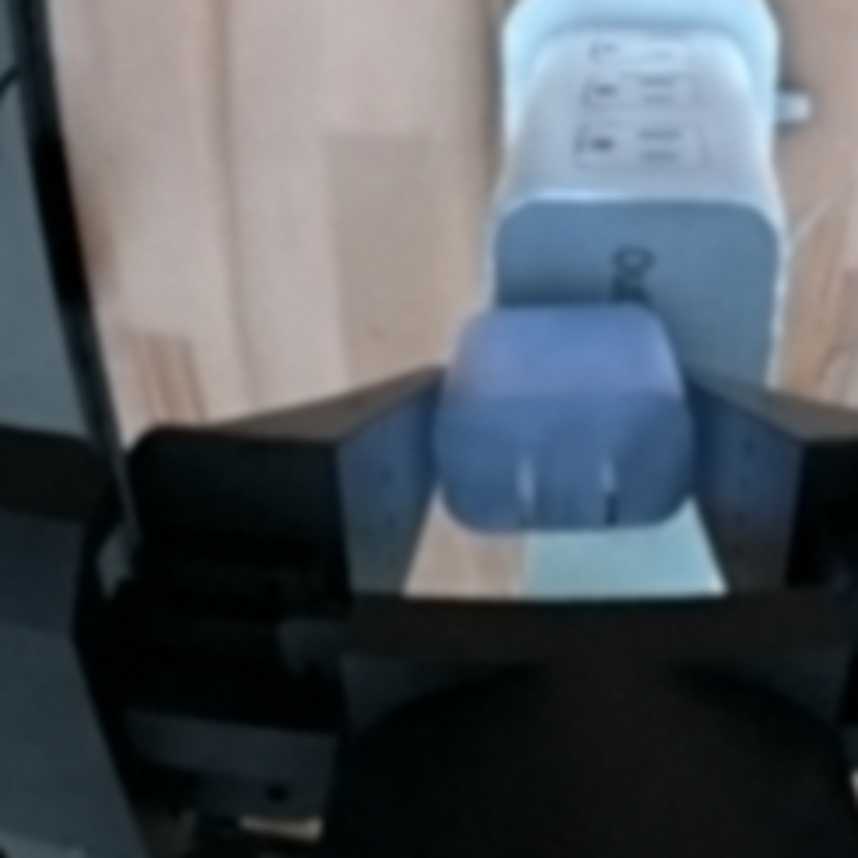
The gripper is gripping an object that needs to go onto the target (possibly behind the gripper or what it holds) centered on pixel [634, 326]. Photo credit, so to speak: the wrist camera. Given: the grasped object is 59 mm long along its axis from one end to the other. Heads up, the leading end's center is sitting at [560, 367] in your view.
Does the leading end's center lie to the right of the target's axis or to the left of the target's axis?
left
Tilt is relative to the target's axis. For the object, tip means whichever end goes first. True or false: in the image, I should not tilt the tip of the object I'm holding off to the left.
True
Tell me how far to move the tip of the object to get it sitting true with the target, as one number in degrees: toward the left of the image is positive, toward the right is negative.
-5°
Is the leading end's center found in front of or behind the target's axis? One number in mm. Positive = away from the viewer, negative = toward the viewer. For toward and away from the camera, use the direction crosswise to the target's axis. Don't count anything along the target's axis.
7.0
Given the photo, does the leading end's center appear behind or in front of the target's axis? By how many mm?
behind, 7.0 mm
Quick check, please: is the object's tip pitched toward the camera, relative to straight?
No
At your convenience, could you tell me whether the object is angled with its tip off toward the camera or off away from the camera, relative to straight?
Away
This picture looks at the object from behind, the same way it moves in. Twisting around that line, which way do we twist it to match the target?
Clockwise.
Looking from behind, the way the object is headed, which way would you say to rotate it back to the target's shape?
Clockwise.
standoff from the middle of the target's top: 7.1 mm
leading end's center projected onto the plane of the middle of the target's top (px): [563, 349]
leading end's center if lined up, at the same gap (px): [633, 344]
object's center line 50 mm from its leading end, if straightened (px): [535, 533]
